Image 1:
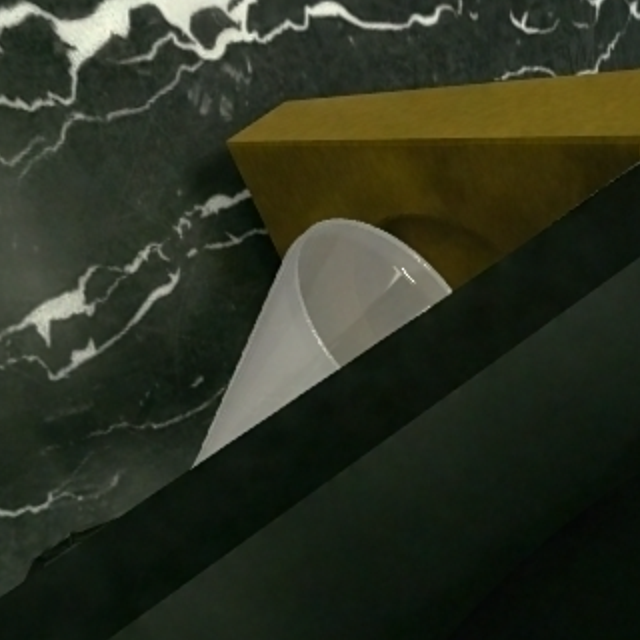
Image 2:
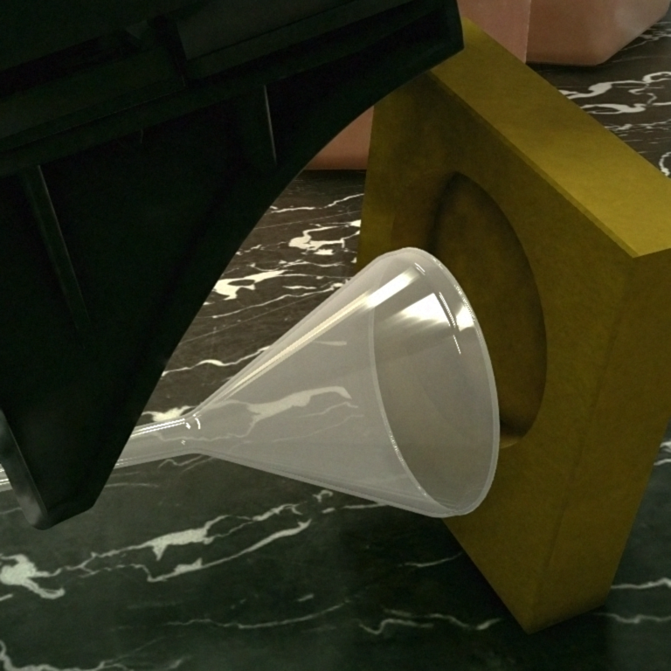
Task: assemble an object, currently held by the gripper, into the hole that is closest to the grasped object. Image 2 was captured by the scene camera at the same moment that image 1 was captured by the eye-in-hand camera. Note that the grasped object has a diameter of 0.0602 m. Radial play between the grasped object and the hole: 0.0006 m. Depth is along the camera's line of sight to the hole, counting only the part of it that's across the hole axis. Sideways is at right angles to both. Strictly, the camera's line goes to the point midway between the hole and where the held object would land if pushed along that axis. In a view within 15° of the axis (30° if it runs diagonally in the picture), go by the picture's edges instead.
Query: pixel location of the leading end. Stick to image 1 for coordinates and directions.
(383, 332)
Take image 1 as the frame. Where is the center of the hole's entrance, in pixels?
(456, 336)
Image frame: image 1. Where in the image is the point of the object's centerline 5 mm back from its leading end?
(369, 344)
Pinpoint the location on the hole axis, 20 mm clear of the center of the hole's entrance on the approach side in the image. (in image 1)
(399, 393)
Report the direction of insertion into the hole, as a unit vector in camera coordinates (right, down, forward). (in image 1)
[0.68, -0.63, 0.37]
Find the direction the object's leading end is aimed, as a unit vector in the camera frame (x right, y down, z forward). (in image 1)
[0.69, -0.59, 0.42]
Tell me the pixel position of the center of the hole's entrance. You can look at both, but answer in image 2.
(460, 310)
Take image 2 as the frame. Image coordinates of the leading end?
(430, 381)
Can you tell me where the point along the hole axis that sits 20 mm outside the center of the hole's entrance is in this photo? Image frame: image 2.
(379, 331)
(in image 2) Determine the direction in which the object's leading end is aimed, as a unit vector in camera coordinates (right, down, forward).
[0.91, -0.18, 0.36]
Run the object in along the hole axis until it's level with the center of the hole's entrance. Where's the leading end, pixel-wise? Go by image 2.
(449, 375)
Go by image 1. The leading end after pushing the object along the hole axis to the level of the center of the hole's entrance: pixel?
(396, 320)
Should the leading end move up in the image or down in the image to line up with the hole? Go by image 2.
up
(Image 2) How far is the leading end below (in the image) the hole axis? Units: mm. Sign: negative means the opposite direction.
13.1
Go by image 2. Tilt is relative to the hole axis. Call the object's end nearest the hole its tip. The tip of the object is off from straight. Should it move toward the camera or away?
away
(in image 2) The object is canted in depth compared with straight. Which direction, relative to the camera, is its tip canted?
Toward the camera
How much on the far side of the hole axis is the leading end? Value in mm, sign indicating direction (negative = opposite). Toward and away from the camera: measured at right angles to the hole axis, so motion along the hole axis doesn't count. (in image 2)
13.1
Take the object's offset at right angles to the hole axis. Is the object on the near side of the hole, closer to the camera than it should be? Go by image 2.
No
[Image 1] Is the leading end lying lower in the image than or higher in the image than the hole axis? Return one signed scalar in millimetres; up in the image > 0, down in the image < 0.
12.4
